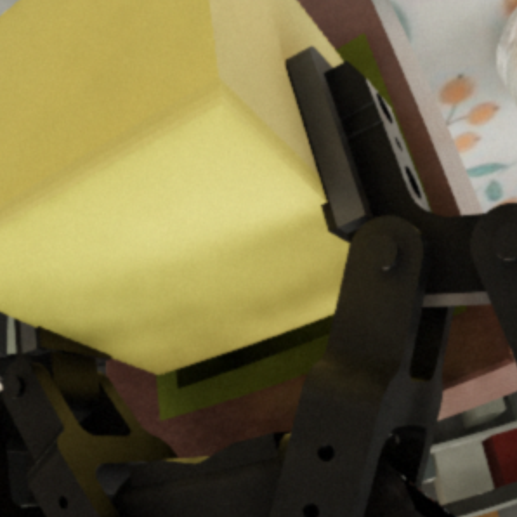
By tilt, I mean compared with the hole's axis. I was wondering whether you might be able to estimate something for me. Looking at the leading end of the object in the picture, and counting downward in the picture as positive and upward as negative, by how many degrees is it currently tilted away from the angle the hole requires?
+4°

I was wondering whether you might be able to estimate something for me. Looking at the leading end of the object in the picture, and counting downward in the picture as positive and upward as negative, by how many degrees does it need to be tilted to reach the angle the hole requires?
-4°

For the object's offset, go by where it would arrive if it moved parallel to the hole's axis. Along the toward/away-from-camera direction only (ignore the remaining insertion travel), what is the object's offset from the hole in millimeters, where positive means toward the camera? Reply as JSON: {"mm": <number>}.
{"mm": 4.8}
